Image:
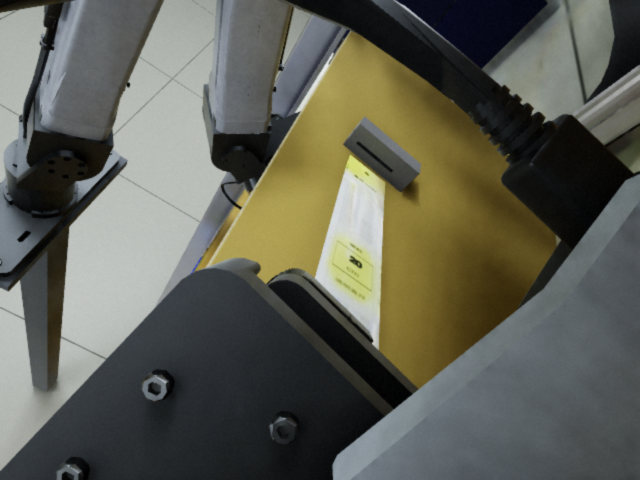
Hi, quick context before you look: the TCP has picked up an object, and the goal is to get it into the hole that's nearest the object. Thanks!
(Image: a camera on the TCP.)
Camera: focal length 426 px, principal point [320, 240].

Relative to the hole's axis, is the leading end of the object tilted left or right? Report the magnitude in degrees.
4.8° left
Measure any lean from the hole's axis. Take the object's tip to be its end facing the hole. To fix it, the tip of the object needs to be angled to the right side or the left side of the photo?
It needs to be angled to the right side.
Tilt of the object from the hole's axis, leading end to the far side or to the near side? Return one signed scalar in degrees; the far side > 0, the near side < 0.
2.5
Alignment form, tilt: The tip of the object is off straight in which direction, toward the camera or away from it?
The tip is off straight by 2.5° away from the camera.
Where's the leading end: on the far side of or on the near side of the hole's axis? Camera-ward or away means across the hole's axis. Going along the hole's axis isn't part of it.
Far side
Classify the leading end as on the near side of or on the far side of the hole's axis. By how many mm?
7.3 mm to the far side
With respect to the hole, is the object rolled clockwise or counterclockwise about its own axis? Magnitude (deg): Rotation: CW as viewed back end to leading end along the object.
0.1° counterclockwise
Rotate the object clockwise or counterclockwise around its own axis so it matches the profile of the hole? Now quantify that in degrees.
0.1° clockwise
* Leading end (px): [367, 169]
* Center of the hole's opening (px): [374, 156]
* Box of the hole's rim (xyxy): [356, 140, 393, 172]
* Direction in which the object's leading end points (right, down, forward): [0.15, -0.48, 0.86]
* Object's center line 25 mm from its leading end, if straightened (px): [362, 180]
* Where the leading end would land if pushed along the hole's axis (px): [369, 163]
